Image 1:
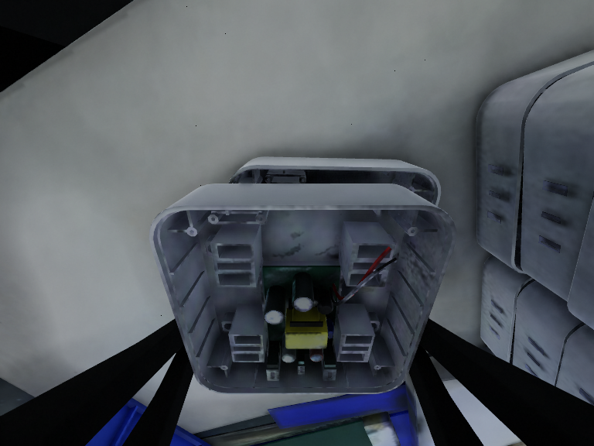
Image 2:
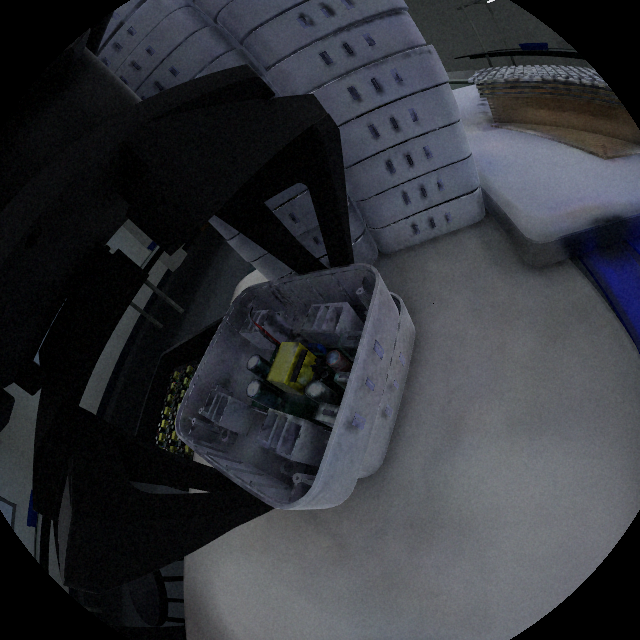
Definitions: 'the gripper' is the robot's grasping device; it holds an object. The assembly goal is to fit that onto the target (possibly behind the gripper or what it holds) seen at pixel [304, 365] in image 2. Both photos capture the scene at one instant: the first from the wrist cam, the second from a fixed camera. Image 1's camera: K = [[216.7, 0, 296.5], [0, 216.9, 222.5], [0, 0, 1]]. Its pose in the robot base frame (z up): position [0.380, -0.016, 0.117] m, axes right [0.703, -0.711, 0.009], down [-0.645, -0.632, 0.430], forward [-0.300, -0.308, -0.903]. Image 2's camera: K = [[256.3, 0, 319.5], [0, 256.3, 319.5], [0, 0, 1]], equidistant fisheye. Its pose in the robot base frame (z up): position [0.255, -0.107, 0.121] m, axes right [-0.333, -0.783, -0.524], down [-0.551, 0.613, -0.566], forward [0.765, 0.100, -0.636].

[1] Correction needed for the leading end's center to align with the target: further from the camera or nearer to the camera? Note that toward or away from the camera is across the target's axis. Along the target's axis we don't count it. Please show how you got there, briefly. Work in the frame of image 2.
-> Image 2: leading end at [290, 383], target at [304, 365]
Image 1: leading end at [300, 280], target at [328, 261]
Let g be the gap along the axis, d the offset away from image 2's camera, and s the offset downward in image 2
s ≈ 11.6 mm
In image 2 it looks -0.1 mm out along the axis: 0.72 g + 0.69 d - 0.04 s = -0.1
In image 1 it looks 5.8 mm out along the axis: 0.59 g - 0.66 d - 0.46 s = 5.8
Solving: g = 9.0 mm, d = -8.8 mm
Answer: further
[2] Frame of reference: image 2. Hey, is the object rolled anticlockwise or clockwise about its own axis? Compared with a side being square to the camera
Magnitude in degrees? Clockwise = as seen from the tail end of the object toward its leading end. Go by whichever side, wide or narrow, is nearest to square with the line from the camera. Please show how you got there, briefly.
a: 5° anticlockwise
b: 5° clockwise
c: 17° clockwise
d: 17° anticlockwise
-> Across its leading end, its midline runs from [254, 475] to [321, 304]
Square to the camera, that would run from [239, 461] to [340, 305]
So it's rolled about 17° anticlockwise
Answer: d
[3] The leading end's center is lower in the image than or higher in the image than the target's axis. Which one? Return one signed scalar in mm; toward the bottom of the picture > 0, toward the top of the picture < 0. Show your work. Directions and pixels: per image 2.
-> Leading end at [290, 383], target at [304, 365]
Gap along the axis ≈ 9.0 mm
Pushed straight on, it lands at [301, 391]
Its miss has a component of 22.5 px toward the bottom of the picture
Scale that way ≈ 1.95 px/mm
Offset = 22.5 / 1.95 = 11.5 mm
Answer: 11.5
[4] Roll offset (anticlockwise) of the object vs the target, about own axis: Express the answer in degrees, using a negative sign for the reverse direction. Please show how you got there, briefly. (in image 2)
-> Across its leading end, its midline runs from [254, 475] to [321, 304]
Matched to the target, that would run from [253, 474] to [322, 304]
So it's rolled about 1° anticlockwise
Answer: 1
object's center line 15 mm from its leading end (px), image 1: [301, 304]
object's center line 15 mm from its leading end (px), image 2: [269, 370]
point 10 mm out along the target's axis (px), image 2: [293, 356]
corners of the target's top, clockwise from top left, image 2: [279, 300], [408, 288], [354, 485], [220, 423]
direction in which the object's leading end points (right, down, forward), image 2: [0.53, 0.56, 0.64]
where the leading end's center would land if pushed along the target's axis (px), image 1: [300, 268]
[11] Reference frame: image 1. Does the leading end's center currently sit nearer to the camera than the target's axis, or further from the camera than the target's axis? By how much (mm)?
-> further, 2.2 mm
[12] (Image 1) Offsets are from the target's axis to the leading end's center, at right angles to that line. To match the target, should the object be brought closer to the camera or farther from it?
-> Closer
